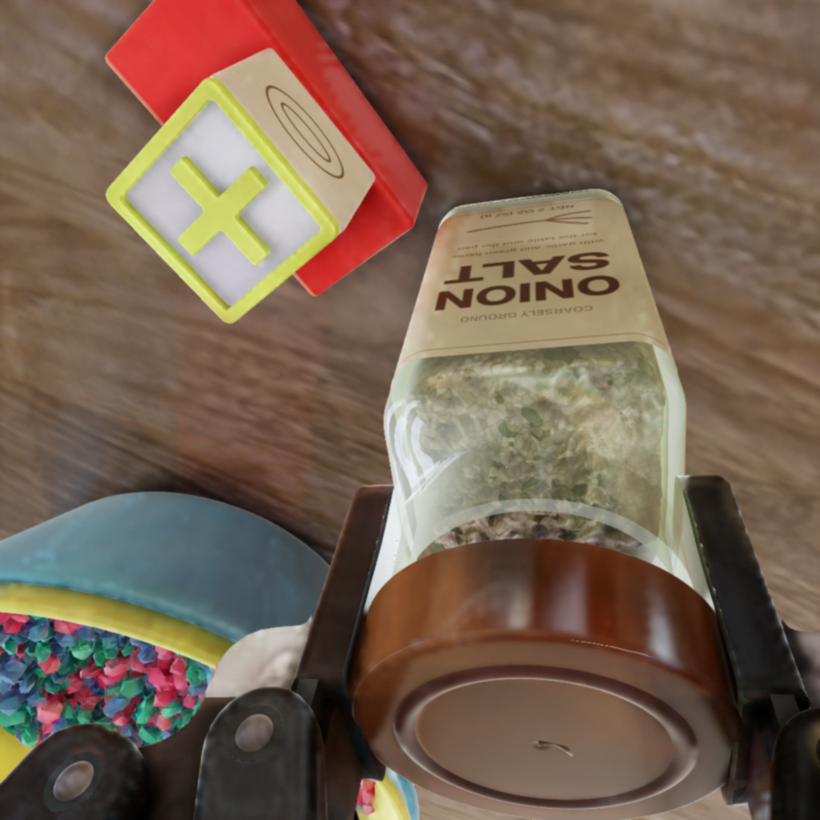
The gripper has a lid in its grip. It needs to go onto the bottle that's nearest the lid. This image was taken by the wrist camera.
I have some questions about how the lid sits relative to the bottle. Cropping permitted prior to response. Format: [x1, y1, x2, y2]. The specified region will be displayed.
[330, 330, 820, 820]
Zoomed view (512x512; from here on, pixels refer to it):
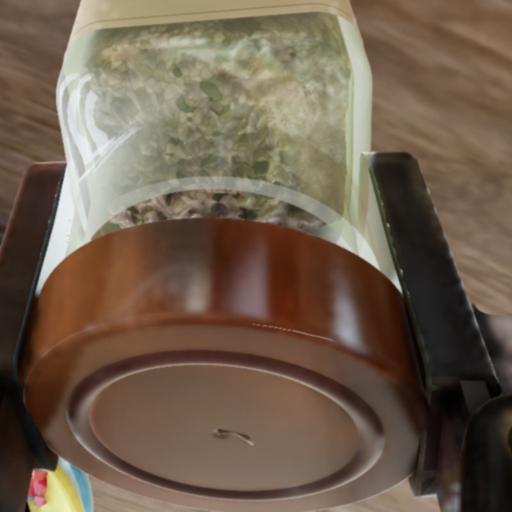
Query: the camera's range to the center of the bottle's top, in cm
9.5 cm
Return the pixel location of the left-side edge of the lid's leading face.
(39, 326)
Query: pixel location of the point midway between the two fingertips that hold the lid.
(215, 193)
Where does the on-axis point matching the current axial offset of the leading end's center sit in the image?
(216, 313)
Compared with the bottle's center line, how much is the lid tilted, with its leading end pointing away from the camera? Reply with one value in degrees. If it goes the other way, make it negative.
-5.2
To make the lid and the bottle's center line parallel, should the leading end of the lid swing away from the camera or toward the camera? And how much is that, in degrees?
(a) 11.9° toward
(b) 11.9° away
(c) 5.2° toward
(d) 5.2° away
d
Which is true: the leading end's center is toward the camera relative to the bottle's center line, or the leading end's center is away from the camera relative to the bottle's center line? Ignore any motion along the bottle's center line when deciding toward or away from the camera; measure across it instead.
away
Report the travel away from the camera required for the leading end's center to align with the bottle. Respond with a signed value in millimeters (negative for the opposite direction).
-4.2
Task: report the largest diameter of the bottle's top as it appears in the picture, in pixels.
321 px
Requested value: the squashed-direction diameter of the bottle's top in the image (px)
209 px
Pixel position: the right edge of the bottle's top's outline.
(383, 299)
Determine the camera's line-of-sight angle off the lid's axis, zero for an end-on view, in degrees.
58.5°
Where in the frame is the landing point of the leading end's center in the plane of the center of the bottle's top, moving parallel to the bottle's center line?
(218, 315)
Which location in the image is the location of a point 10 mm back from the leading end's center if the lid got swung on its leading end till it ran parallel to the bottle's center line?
(219, 411)
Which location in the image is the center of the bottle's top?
(216, 293)
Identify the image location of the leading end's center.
(218, 335)
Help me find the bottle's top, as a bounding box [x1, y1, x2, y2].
[64, 176, 382, 386]
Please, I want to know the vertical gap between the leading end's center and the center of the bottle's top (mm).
3.0 mm
